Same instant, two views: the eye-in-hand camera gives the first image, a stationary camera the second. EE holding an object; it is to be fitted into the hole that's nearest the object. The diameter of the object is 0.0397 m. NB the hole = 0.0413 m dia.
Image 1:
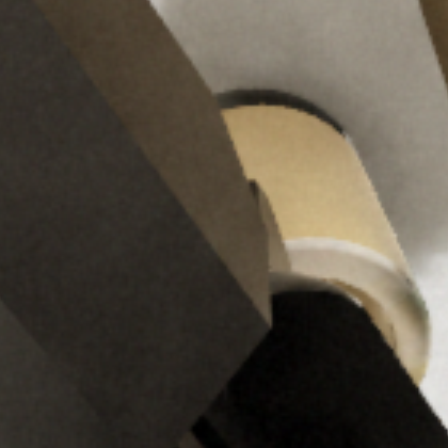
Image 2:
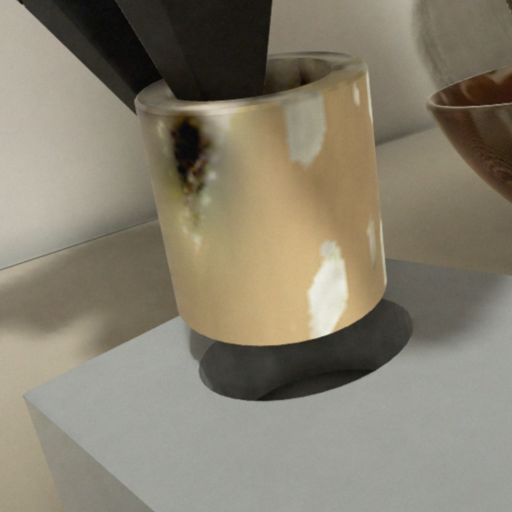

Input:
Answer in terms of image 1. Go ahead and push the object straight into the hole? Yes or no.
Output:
No. Swing the object's rear end 11° closer to the camera, pivoting on its leading end. Move the object 2.9 mm farther from the camera. Then guide it straight in.
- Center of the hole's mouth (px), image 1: (249, 201)
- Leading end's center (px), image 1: (251, 210)
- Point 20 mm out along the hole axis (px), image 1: (262, 246)
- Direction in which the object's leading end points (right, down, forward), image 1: [-0.17, -0.42, 0.89]
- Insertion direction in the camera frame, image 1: [-0.11, -0.25, 0.96]
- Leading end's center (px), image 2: (280, 285)
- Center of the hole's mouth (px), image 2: (303, 341)
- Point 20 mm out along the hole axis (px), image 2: (277, 243)
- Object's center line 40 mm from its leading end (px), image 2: (249, 79)
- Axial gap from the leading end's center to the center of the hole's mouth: 11.1 mm
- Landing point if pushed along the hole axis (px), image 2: (294, 338)
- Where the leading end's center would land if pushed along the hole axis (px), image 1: (244, 186)
